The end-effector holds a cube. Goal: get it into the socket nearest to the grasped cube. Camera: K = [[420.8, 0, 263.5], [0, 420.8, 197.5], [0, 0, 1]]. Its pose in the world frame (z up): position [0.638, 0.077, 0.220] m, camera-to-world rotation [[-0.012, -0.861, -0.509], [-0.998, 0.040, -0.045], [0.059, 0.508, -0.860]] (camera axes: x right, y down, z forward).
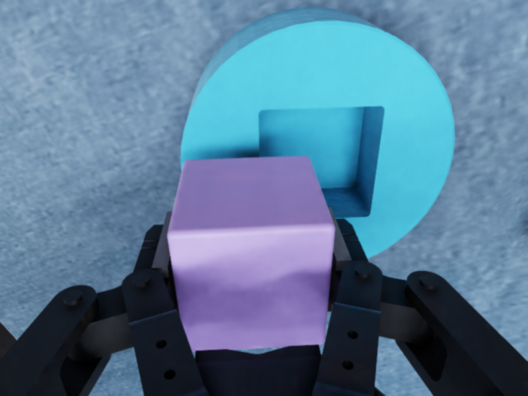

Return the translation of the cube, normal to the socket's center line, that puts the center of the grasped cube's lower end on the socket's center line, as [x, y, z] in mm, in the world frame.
[8.7, -33.4, 0.0]
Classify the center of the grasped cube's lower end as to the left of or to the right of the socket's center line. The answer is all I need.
Left
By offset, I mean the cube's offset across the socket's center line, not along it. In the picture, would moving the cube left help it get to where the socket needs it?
No
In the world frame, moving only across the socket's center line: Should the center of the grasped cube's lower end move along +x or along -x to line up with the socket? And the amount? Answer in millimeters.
8.7 mm +x
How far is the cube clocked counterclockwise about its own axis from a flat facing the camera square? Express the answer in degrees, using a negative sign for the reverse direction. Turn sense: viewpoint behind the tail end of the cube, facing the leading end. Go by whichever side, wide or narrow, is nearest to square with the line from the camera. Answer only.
-1
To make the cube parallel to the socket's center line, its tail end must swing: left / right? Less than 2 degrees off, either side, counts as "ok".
ok
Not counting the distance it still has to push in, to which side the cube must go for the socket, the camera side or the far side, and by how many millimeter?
To the camera side, 2.1 mm.
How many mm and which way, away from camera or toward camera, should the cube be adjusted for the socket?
2.1 mm toward the camera.
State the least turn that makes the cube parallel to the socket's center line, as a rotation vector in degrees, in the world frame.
[0, 0, 0]
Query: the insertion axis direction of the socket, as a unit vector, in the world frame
[0.00, 0.00, -1.00]
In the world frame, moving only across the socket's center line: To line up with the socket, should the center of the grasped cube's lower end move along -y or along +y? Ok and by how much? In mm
33.4 mm -y
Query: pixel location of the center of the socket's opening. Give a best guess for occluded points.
(318, 167)
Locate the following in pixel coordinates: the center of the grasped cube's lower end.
(248, 211)
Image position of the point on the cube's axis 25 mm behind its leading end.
(251, 247)
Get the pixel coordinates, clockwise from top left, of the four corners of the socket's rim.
(258, 109), (385, 105), (369, 216), (260, 221)
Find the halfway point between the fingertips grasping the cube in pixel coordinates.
(250, 233)
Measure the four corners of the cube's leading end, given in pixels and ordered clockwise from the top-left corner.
(183, 158), (309, 153), (304, 256), (195, 262)
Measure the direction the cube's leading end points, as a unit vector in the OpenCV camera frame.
[-0.06, -0.51, 0.86]
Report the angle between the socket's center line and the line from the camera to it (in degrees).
28
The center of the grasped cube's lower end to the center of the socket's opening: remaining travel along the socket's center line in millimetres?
21.9 mm
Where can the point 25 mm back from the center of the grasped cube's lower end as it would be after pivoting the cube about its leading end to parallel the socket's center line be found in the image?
(250, 247)
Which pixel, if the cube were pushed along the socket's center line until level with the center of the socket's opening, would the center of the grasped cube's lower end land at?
(247, 186)
